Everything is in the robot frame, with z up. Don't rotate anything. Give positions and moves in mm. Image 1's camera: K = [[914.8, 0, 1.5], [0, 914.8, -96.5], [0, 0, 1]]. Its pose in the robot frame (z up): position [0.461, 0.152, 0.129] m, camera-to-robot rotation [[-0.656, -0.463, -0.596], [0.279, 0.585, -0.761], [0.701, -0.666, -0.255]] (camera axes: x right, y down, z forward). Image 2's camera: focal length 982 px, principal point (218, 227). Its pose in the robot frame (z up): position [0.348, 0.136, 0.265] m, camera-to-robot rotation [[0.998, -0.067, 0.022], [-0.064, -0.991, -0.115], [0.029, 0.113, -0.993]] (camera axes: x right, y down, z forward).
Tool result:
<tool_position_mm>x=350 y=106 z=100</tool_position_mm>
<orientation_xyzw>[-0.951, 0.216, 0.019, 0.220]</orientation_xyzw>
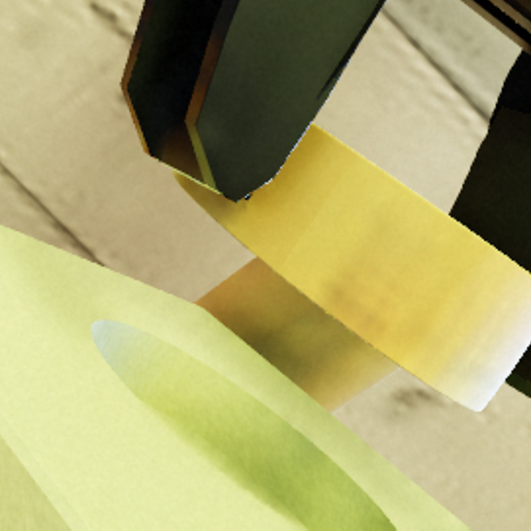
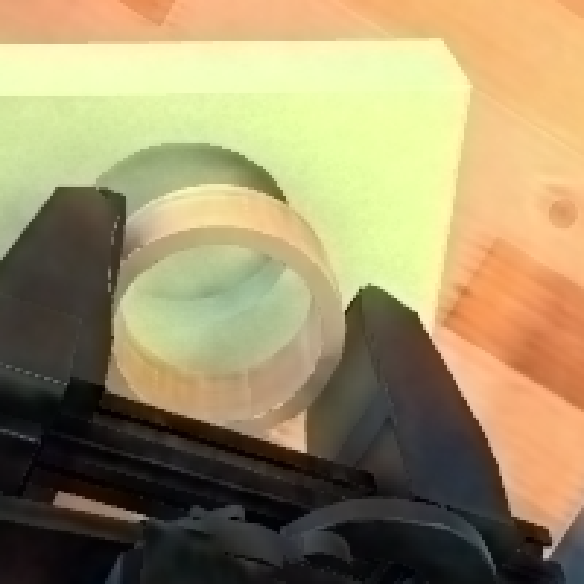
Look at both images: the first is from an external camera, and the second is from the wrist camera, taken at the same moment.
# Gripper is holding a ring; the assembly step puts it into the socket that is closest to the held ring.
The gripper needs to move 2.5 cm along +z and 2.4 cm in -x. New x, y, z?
x=326 y=106 z=125

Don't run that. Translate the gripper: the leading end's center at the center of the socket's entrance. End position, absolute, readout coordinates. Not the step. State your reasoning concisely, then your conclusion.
Now at x=350 y=106 z=100
Move by x=-5 y=7 z=-19
x: 350 - 5 = 345
y: 106 + 7 = 113
z: 100 - 19 = 81
Answer: x=345 y=113 z=81

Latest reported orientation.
[-0.951, 0.216, 0.019, 0.220]
